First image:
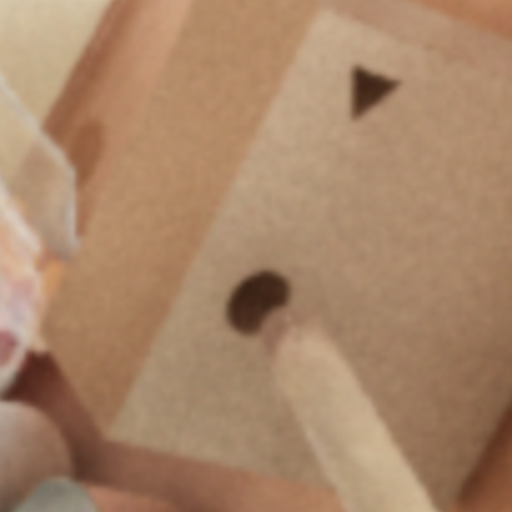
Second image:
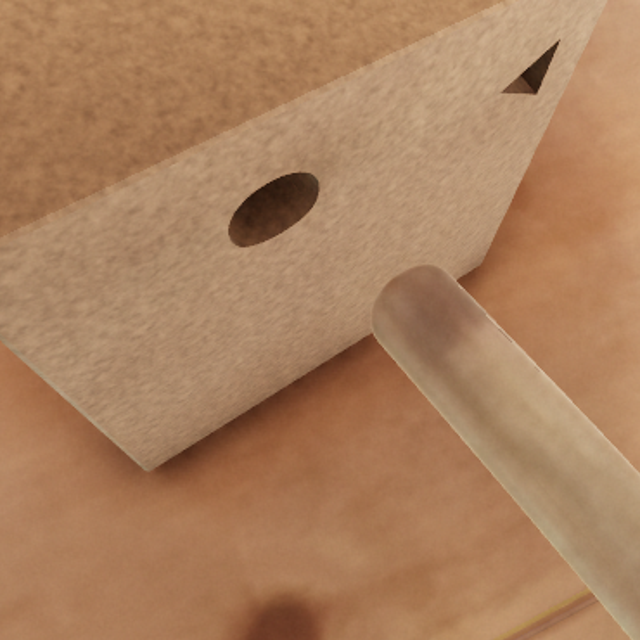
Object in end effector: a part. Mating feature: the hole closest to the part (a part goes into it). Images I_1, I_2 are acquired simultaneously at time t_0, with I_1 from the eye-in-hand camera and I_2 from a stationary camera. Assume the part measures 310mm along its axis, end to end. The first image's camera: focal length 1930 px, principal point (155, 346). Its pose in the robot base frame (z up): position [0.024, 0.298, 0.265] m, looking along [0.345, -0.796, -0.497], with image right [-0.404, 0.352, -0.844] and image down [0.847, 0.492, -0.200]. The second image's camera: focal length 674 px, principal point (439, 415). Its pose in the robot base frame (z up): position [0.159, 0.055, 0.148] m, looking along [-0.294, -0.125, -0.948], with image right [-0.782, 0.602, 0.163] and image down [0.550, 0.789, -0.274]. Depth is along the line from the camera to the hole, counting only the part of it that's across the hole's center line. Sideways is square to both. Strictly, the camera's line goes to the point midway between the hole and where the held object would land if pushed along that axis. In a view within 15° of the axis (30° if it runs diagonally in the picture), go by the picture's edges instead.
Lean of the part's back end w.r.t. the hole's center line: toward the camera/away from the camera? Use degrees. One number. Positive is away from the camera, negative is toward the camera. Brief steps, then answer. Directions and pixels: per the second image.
If it were straight, the part would be seen about 72° from end-on
It's seen about 63° from end-on
Its back end leans 72 - 63 = 9° toward the camera, so its leading end points away from the camera
Final answer: -9

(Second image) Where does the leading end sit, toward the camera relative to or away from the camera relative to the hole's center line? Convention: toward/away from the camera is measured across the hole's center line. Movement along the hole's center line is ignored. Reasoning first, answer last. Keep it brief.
The second image: leading end at (397, 289), hole at (275, 211)
The first image: leading end at (285, 327), hole at (259, 303)
Let g be the gap along the axis, d the offset away from the second image's camera, and s the offset to the right in the second image
s ≈ 6.1 mm
In the second image it looks 15.1 mm out along the axis: 0.88 g + 0.47 d - 0.02 s = 15.1
In the first image it looks 0.8 mm across the axis (right is positive): 0.75 d + 0.67 s = 0.8
Solving: g = 19.6 mm, d = -4.4 mm
Final answer: Toward

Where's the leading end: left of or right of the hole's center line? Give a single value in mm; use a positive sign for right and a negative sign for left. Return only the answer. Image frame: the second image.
6.1
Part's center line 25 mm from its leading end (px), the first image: (322, 393)
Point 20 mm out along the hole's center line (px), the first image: (303, 356)
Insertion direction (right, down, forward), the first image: [-0.35, -0.49, 0.80]
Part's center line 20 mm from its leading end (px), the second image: (506, 411)
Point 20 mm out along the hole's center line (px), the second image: (366, 330)
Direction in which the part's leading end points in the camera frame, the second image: [-0.62, -0.72, 0.30]
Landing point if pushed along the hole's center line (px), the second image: (302, 166)
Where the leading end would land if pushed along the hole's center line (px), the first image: (242, 276)
